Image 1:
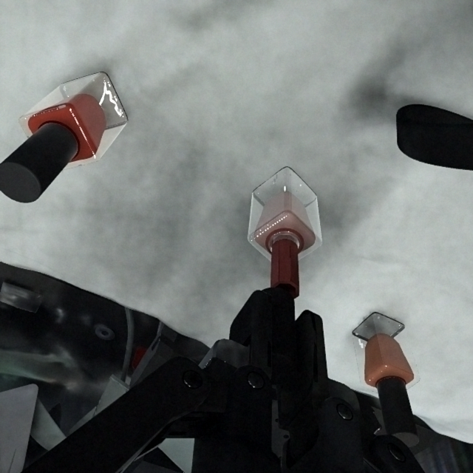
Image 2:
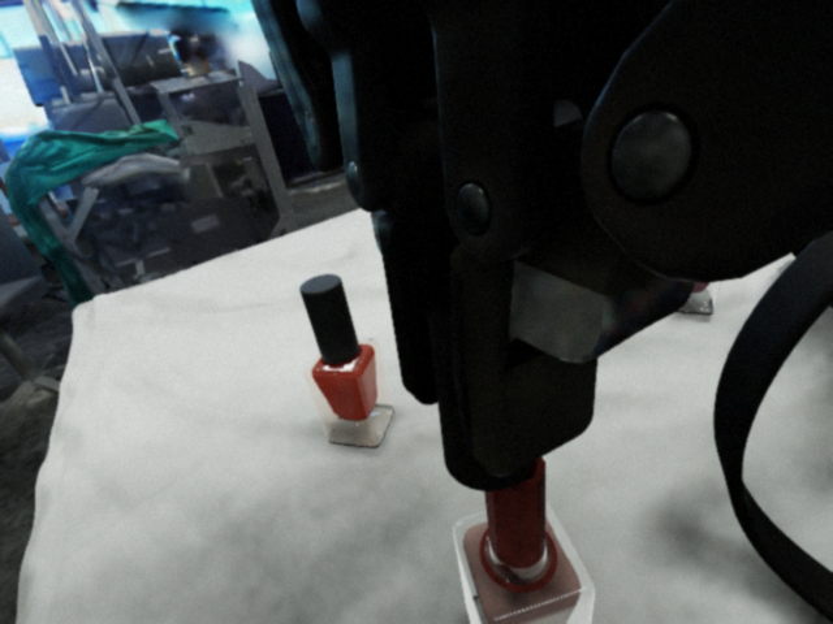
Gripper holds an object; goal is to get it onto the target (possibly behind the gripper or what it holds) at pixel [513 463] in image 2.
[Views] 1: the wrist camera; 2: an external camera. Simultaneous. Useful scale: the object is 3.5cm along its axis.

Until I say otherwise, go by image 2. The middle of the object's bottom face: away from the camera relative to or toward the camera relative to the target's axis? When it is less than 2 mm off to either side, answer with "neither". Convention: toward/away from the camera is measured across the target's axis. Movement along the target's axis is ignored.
neither

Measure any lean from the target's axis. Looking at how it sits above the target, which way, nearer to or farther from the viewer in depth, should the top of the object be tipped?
Toward the viewer

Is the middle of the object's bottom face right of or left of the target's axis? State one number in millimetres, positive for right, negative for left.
-5.2

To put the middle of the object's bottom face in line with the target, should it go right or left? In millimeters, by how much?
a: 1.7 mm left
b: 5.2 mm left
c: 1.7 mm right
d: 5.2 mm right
d

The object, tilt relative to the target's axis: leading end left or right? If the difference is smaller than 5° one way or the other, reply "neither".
neither
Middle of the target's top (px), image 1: (284, 291)
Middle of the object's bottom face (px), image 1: (274, 302)
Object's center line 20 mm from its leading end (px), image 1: (273, 338)
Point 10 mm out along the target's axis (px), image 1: (285, 309)
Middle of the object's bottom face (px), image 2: (486, 457)
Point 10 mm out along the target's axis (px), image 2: (511, 428)
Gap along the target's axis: 3.4 mm
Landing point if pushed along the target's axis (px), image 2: (487, 468)
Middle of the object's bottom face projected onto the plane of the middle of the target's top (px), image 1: (274, 296)

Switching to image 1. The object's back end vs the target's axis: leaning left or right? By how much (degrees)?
0°
